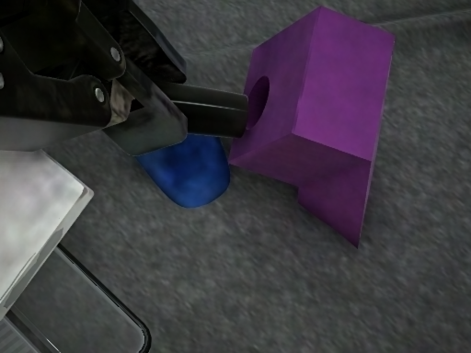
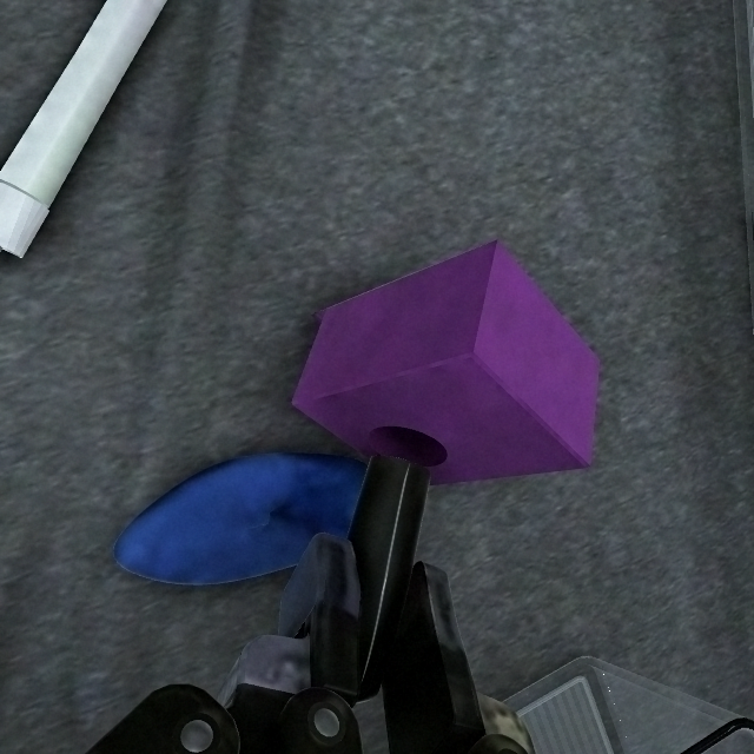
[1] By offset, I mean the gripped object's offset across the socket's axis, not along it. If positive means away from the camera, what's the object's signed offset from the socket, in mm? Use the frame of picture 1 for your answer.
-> +3.1 mm
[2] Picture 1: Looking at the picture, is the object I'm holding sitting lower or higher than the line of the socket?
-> lower
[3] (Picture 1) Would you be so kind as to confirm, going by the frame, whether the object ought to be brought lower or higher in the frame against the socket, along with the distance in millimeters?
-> Higher, 5.7 mm
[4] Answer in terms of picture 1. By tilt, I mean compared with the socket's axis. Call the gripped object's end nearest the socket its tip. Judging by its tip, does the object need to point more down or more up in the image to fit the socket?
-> down
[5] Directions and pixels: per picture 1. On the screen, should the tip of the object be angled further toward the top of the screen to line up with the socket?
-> No
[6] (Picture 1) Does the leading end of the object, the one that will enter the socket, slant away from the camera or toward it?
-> toward
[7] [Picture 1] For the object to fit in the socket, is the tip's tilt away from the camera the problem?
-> No
